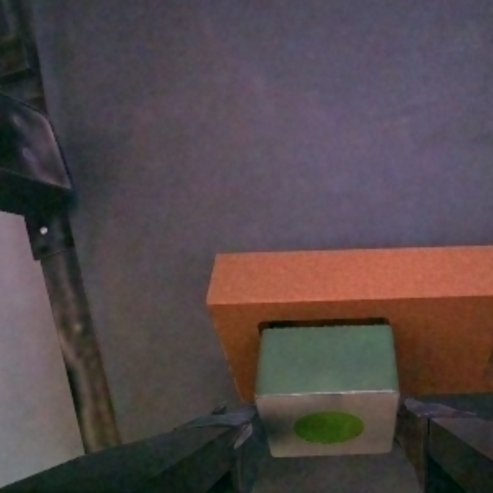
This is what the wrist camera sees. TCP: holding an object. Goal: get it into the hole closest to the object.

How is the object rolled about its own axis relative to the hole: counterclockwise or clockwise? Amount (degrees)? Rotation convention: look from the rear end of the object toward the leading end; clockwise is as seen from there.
0°
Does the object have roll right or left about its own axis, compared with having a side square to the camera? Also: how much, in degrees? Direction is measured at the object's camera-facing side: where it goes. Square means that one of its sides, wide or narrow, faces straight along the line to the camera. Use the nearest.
2° left
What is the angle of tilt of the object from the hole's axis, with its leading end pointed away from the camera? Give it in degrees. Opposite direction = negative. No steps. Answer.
1
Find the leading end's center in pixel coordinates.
(329, 362)
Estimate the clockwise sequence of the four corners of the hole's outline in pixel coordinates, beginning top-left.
(256, 321), (390, 317), (384, 385), (273, 389)
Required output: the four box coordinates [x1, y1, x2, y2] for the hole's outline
[256, 317, 390, 389]
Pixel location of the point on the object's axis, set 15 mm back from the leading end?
(329, 406)
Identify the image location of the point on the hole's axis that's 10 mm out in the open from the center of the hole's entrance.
(326, 384)
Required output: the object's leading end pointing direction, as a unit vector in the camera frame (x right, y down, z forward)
[-0.04, -0.73, 0.68]
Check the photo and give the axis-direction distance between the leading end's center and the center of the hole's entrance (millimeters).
3.2
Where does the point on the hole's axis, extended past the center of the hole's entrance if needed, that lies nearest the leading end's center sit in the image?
(326, 365)
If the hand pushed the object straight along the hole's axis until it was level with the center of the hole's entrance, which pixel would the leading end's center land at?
(329, 353)
